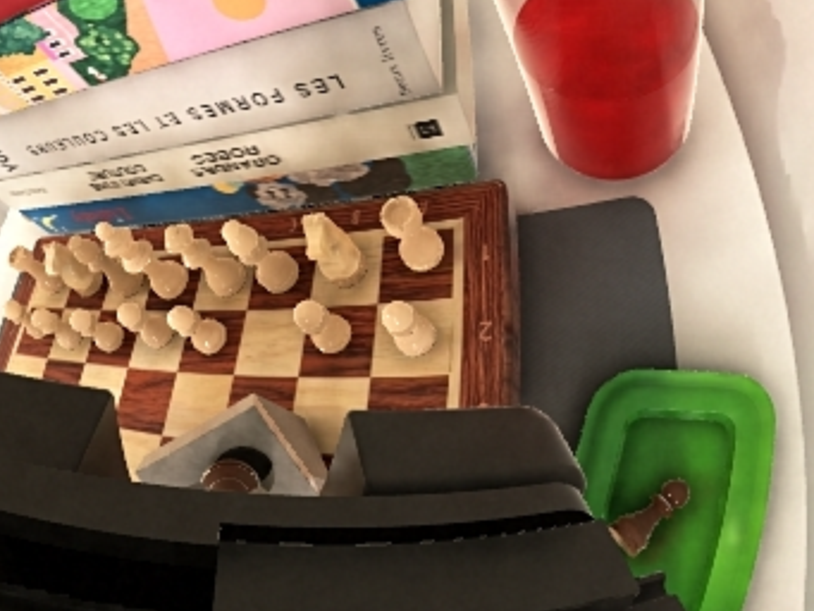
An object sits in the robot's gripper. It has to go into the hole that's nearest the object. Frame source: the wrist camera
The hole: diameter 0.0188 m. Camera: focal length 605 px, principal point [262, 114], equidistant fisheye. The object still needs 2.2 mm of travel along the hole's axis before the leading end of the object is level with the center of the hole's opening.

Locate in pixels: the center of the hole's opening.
[243, 474]
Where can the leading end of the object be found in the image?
[230, 485]
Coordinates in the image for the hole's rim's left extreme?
[212, 473]
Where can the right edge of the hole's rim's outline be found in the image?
[275, 476]
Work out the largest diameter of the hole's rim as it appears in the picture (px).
63
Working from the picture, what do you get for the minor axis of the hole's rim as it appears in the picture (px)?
56
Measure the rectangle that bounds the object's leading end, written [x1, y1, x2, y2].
[201, 459, 259, 510]
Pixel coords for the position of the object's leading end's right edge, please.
[259, 486]
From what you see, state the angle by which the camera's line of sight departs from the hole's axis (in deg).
18
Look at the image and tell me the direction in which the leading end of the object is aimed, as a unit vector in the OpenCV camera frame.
[-0.02, 0.29, 0.96]
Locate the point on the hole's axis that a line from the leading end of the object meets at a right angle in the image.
[243, 477]
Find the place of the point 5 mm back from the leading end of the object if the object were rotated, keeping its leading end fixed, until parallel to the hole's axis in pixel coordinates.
[229, 490]
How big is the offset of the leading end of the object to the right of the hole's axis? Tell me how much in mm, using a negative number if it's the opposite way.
-3.8
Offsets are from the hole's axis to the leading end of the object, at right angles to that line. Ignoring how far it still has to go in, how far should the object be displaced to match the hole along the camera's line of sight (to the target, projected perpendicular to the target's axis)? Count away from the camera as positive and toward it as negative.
-2.9 mm
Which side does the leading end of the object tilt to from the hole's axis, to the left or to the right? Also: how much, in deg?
Can't tell exactly from this view: somewhere between 10 degrees left and 20 degrees right. I'd look again from closer, or from another side.
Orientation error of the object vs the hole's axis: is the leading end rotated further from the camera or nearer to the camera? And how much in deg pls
Can't tell exactly from this view: probably between 19 degrees nearer and 14 degrees further. I'd look again from closer, or from another side.
